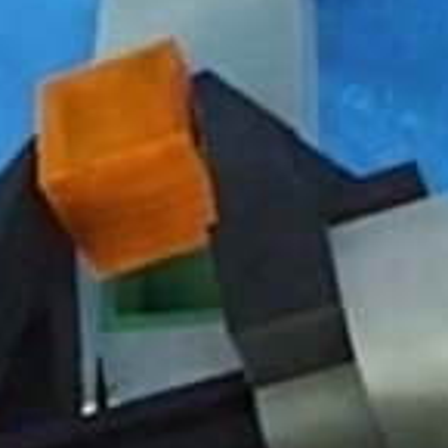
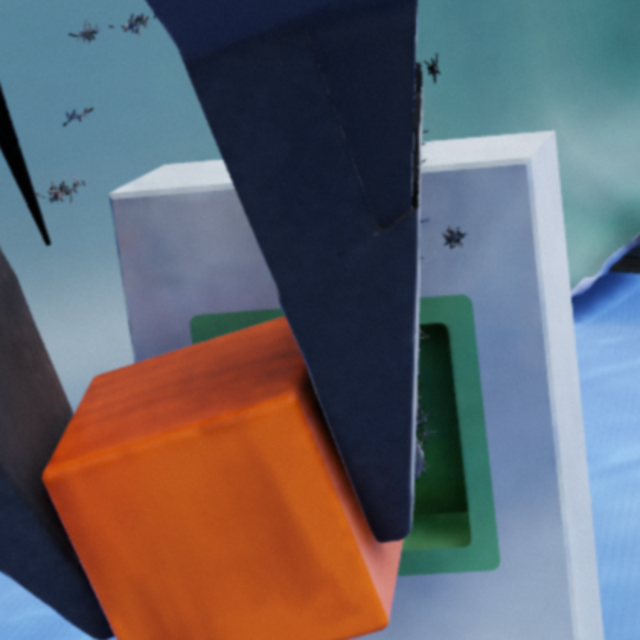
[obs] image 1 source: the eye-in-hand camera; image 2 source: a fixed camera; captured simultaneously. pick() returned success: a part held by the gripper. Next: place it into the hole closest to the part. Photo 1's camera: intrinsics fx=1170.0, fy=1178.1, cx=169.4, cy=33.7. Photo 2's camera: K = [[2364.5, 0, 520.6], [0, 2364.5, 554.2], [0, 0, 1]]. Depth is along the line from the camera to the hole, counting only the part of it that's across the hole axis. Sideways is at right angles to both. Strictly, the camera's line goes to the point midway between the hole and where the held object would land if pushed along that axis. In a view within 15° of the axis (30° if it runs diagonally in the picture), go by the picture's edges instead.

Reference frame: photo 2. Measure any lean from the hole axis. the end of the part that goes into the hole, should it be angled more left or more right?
right
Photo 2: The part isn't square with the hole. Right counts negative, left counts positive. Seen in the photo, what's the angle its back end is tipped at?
-5°
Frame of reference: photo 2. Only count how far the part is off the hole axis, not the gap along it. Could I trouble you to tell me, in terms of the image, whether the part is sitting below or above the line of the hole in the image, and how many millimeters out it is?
Above, 6.4 mm
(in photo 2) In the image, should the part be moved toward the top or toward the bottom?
Bottom
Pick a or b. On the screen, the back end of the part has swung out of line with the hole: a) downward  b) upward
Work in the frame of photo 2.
a
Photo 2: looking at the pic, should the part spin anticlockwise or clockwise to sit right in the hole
clockwise
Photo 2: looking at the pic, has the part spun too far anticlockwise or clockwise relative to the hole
anticlockwise
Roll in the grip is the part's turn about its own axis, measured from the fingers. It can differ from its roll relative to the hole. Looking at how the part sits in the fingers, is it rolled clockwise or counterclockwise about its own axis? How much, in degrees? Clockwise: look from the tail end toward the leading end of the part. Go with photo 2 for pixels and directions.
counterclockwise, 1 degree
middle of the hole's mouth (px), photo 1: (183, 250)
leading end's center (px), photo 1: (160, 205)
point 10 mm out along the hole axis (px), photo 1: (170, 224)
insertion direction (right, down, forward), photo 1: [0.27, 0.63, 0.72]
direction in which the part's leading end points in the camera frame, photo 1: [0.33, 0.74, 0.59]
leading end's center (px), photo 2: (252, 447)
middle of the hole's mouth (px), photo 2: (346, 443)
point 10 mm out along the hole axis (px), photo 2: (327, 466)
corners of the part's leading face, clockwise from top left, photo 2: (89, 374), (324, 301), (410, 519), (184, 586)
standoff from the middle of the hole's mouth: 27.1 mm
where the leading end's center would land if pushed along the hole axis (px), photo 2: (308, 387)
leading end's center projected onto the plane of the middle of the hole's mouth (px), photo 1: (199, 280)
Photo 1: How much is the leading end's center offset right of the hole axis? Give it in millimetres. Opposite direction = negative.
+0.1
